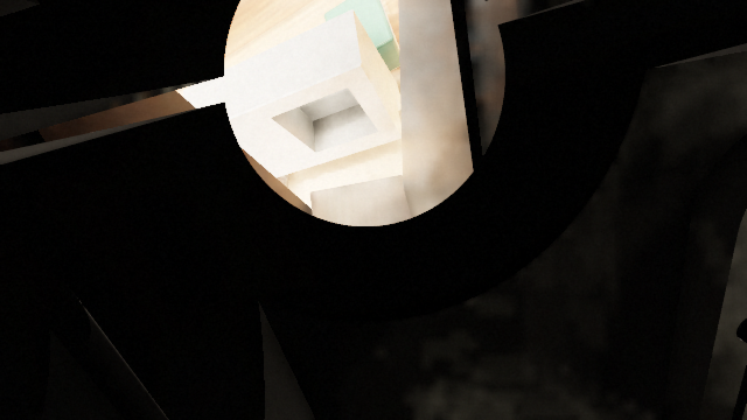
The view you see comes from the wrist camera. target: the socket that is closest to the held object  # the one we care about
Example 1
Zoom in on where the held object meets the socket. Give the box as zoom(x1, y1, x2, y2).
zoom(220, 0, 500, 280)
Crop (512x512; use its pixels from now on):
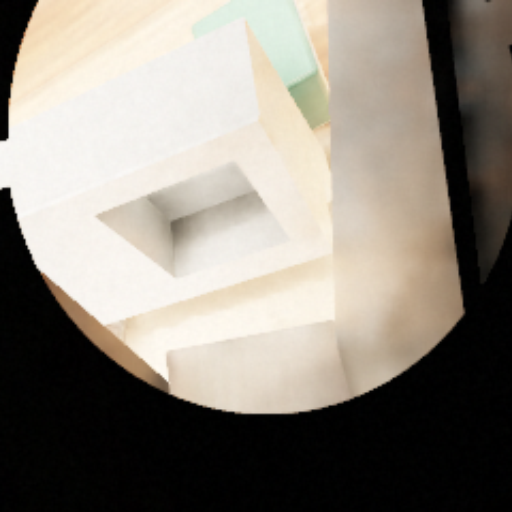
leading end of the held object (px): (255, 366)
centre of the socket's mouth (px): (200, 229)
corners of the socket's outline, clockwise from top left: (93, 215), (234, 160), (291, 240), (175, 279)
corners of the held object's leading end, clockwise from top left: (163, 347), (334, 315), (324, 380), (193, 405)
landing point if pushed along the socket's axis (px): (234, 210)

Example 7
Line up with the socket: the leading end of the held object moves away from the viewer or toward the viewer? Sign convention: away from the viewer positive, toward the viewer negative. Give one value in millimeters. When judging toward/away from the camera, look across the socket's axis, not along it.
+6

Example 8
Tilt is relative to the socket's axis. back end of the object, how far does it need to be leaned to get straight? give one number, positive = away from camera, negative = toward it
+5°

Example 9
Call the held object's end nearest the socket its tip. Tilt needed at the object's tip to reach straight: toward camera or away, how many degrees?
Toward, 5°

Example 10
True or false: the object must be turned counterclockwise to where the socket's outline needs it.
True

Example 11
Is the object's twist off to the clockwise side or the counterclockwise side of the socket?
clockwise

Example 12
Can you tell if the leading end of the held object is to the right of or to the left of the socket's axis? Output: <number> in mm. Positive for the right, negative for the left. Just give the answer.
+8

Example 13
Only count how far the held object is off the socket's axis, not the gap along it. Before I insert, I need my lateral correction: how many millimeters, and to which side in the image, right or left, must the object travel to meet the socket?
8 mm, left
